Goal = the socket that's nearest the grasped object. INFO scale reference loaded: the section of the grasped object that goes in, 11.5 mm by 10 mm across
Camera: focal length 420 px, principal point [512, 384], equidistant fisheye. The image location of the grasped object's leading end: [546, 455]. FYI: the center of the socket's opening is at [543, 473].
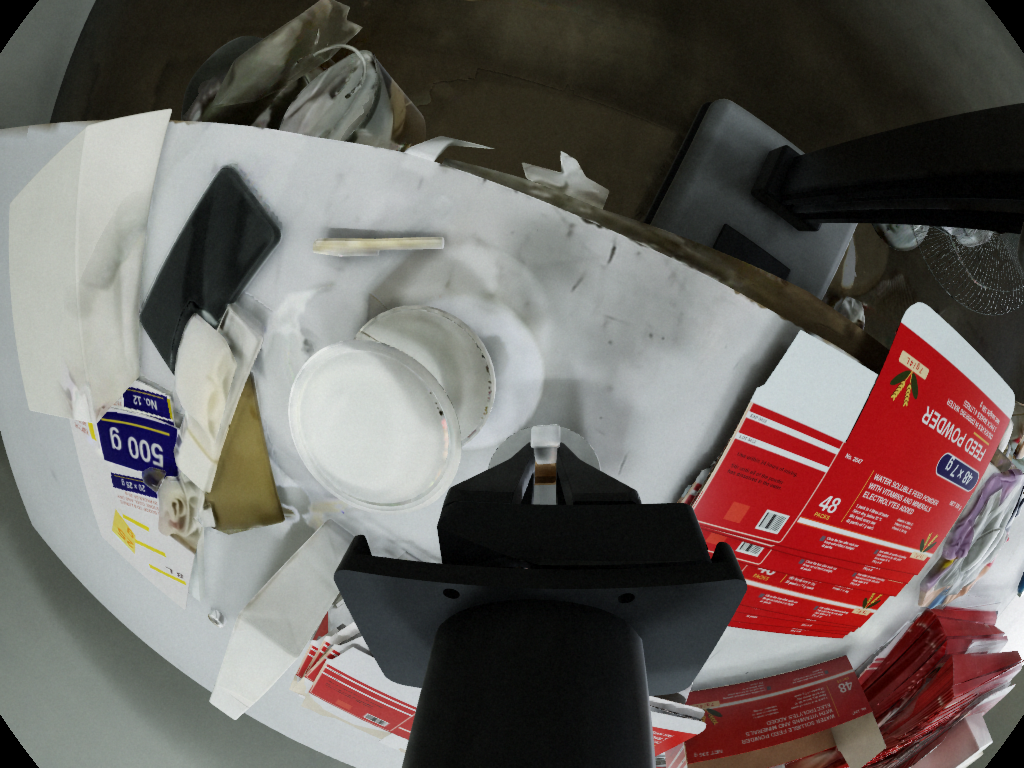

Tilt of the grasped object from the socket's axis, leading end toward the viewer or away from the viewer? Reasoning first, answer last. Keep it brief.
If it were straight, the grasped object would be seen about 28° from end-on
It's seen about 18° from end-on
Its back end leans 28 - 18 = 10° toward the viewer, so its leading end points away from the viewer
Answer: Away
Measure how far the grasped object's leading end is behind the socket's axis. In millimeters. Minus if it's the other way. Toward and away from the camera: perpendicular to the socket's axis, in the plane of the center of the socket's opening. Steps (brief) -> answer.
Leading end at [546, 455], socket at [543, 473]
Gap along the axis ≈ 18.5 mm
Pushed straight in, it lands at [548, 471]
Its miss has a component of 0.7 px away from the viewer
Scale that way ≈ 1.75 px/mm
Offset = 0.7 / 1.75 = 0.4 mm
Answer: 0.4
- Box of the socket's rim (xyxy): [530, 463, 556, 483]
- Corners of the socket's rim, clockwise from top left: [531, 463], [556, 463], [556, 483], [530, 483]
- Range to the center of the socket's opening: 21.7 cm
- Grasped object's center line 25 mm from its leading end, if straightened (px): [543, 428]
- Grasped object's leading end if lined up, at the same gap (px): [541, 456]
